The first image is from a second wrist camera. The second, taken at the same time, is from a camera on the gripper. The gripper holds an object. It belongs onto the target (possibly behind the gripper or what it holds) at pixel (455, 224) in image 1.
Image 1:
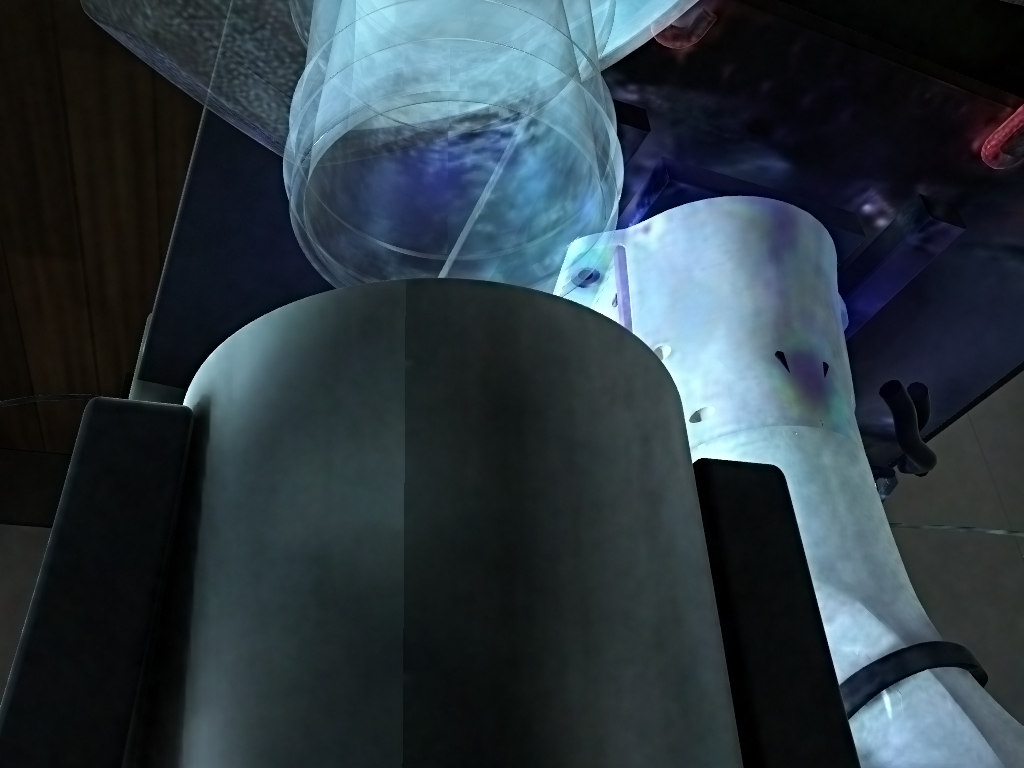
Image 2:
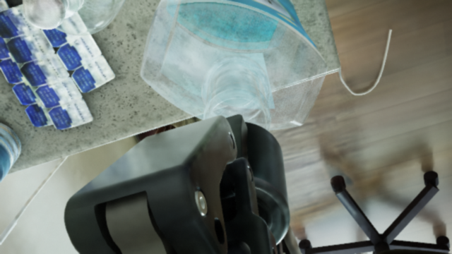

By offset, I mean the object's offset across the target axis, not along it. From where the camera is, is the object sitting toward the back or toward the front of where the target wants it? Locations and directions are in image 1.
front

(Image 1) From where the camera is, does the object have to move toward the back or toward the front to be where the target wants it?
back

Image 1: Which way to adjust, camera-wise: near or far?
Far.

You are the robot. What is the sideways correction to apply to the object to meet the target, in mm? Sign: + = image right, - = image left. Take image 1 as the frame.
+1.7 mm

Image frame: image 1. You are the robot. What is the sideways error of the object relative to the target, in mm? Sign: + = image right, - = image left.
-1.7 mm
